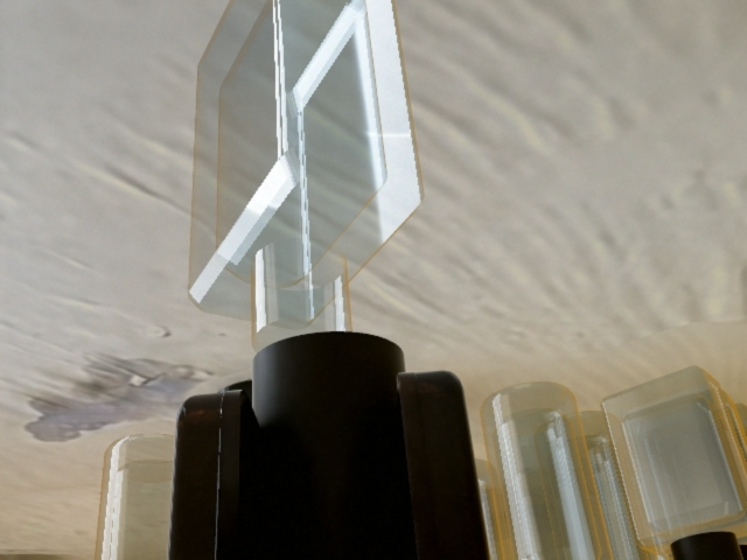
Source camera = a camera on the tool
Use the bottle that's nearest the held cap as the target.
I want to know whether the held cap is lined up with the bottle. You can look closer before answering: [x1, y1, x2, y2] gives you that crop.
[130, 220, 470, 560]
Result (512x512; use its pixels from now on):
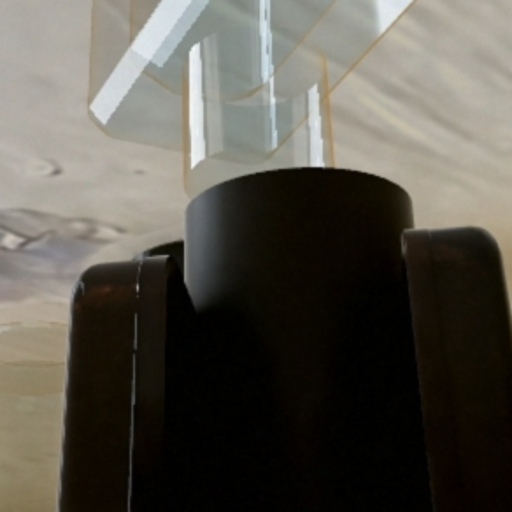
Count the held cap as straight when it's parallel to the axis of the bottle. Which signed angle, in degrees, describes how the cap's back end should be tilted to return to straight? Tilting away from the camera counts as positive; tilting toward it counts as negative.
-5°
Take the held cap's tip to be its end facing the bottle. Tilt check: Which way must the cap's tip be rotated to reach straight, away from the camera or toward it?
The tip must be rotated 5° away from the camera.
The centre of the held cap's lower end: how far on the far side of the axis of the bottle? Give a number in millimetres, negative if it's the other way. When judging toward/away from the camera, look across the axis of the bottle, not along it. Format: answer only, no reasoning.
3
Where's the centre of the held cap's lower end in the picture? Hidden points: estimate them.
[298, 214]
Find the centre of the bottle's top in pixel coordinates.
[260, 183]
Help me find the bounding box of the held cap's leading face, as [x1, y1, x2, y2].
[183, 167, 411, 255]
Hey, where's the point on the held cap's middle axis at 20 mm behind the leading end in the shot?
[311, 457]
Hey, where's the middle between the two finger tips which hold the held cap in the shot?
[298, 297]
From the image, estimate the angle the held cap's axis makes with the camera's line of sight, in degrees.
68 degrees
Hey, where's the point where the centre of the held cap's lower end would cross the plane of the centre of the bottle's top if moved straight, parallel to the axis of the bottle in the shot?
[298, 200]
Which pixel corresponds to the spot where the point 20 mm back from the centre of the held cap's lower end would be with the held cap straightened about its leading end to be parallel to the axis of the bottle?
[313, 451]
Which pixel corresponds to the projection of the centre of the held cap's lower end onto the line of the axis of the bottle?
[260, 197]
